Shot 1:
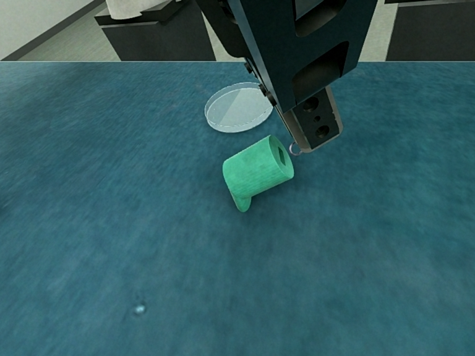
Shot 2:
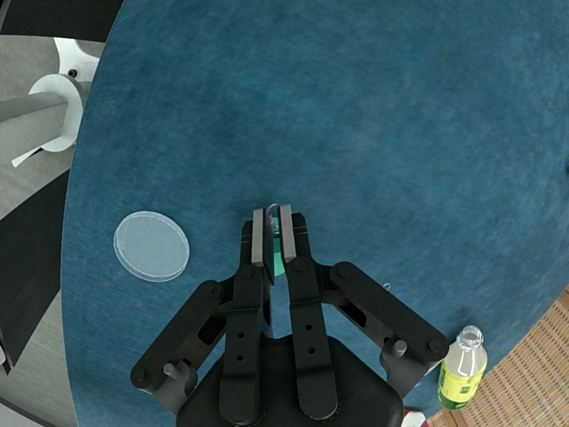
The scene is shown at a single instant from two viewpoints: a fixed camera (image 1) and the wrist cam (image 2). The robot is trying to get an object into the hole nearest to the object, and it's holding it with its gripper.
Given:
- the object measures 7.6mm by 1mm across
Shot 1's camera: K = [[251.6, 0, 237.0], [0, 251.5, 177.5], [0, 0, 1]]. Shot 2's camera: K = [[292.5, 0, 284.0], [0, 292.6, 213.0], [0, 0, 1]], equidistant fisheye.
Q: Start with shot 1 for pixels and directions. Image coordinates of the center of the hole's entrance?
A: [281, 156]
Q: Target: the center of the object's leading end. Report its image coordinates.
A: [290, 153]
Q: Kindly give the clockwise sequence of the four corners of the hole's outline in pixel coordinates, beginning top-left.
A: [277, 145], [282, 151], [286, 166], [280, 161]
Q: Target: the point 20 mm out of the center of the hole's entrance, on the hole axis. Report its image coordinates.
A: [314, 139]
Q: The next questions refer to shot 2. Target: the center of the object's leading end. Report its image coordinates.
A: [280, 232]
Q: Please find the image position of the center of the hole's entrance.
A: [273, 234]
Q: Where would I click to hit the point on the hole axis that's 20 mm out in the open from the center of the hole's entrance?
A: [274, 215]
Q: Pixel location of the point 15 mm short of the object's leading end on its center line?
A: [275, 219]
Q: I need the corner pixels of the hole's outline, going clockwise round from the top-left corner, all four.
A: [263, 230], [282, 230], [283, 238], [263, 238]
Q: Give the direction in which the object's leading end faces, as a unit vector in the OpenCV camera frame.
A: [0.15, 0.55, 0.82]
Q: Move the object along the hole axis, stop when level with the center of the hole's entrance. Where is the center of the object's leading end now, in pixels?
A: [279, 238]
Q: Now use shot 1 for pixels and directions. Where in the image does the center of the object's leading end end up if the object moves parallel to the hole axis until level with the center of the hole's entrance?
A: [280, 158]
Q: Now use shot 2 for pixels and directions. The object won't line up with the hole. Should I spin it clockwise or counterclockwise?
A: Spin it 23° clockwise.
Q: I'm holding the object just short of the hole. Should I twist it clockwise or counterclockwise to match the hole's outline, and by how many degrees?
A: Clockwise, 23 degrees.
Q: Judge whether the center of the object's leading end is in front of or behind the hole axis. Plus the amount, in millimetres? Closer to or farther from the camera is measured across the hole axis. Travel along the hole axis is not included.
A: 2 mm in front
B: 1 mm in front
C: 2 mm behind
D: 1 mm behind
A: A
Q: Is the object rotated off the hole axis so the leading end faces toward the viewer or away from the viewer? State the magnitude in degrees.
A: 5 degrees away
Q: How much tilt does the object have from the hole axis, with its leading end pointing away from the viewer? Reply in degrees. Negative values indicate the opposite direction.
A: 5
